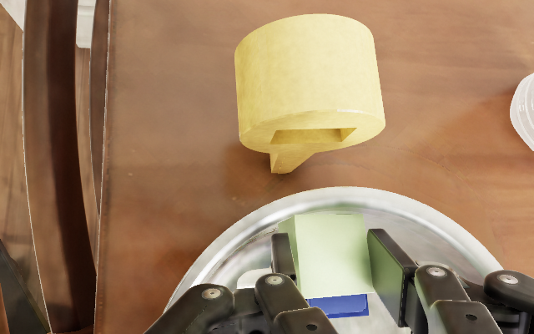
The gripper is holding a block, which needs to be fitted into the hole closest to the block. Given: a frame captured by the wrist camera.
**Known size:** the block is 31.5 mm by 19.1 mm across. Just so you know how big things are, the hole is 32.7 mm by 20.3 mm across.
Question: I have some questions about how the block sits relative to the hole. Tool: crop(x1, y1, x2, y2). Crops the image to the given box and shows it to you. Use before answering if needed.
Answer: crop(130, 34, 430, 334)
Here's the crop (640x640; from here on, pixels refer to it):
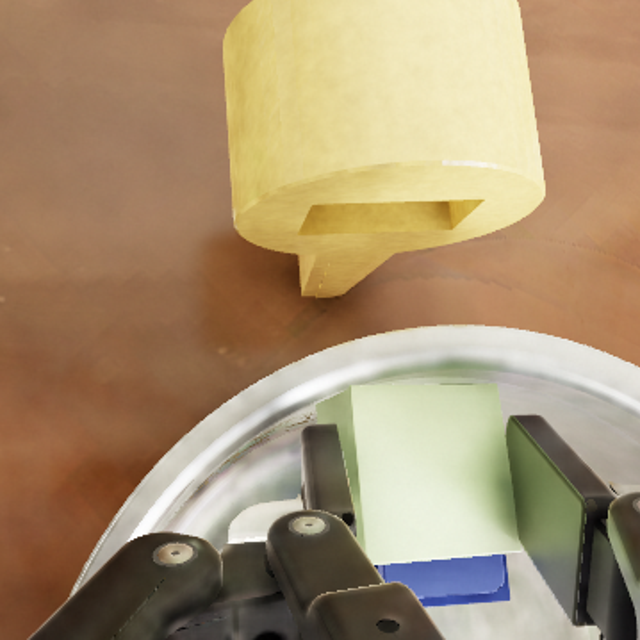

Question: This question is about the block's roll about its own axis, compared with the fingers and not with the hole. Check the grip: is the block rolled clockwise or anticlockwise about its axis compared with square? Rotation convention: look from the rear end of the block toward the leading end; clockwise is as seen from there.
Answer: Clockwise

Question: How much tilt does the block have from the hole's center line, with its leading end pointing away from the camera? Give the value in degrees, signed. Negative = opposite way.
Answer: 4

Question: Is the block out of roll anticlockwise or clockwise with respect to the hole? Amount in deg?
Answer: 11 deg clockwise

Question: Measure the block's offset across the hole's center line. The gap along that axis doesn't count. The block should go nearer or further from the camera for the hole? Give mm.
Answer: Nearer, 12.7 mm.

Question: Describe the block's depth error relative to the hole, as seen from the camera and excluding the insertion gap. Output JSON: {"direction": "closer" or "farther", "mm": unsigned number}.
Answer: {"direction": "farther", "mm": 12.7}

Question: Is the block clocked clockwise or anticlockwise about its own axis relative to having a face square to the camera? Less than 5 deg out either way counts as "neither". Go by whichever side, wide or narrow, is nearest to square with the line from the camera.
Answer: Clockwise

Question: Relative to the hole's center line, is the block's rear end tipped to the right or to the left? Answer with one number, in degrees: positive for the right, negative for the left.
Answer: 0
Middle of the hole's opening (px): [387, 218]
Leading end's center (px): [404, 392]
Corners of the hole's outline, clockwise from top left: [312, 204], [486, 199], [452, 229], [296, 235]
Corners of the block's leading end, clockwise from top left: [314, 402], [349, 384], [498, 382], [451, 399]
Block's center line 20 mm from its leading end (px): [416, 495]
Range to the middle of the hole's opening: 16.7 cm
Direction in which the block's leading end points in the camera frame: [-0.07, -0.96, 0.29]
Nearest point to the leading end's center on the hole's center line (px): [404, 387]
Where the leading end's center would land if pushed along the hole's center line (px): [388, 234]
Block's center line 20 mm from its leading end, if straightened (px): [415, 495]
